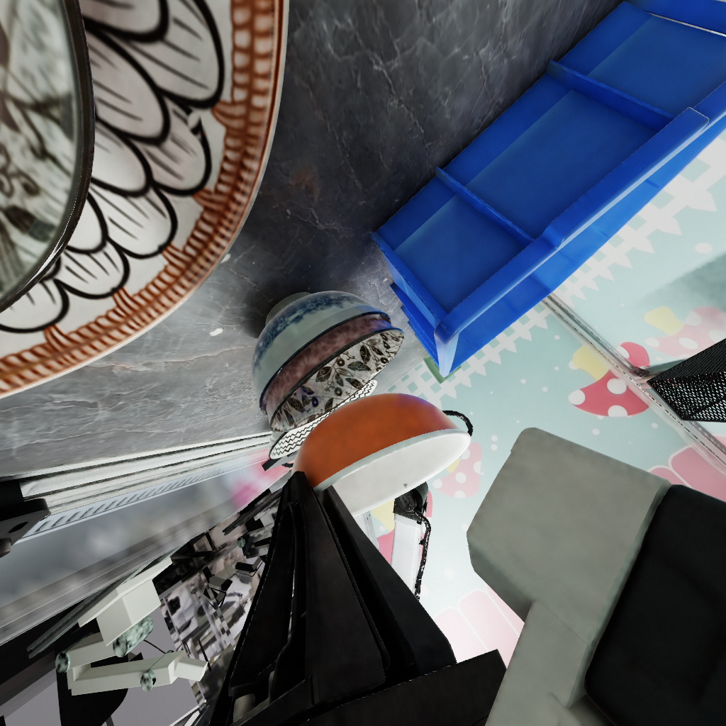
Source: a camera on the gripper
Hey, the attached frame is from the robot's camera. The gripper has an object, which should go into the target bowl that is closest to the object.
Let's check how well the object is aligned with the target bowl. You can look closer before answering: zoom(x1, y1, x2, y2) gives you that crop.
zoom(170, 260, 440, 530)
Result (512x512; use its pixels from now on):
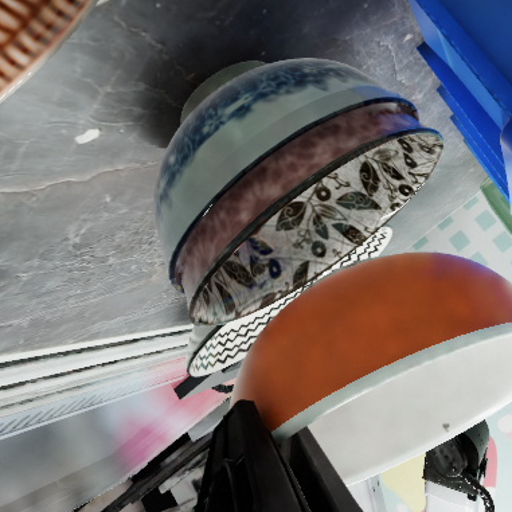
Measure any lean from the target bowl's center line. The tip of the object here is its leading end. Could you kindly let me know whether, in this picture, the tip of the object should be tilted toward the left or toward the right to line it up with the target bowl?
The tip should be tilted toward the left.
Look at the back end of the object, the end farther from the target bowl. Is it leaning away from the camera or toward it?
Toward it
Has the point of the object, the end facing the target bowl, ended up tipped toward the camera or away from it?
Away from it
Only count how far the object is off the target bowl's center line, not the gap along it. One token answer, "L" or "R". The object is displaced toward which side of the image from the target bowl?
L
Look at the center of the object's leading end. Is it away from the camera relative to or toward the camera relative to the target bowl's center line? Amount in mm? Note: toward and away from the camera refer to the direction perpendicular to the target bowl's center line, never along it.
Toward, 1.7 mm
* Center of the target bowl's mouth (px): (327, 234)
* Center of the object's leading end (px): (353, 296)
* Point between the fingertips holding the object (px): (255, 423)
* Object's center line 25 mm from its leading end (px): (379, 356)
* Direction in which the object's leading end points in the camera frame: [-0.38, -0.73, 0.57]
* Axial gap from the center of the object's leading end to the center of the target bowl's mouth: 26.0 mm
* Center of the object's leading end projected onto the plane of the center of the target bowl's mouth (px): (314, 242)
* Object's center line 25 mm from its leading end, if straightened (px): (393, 352)
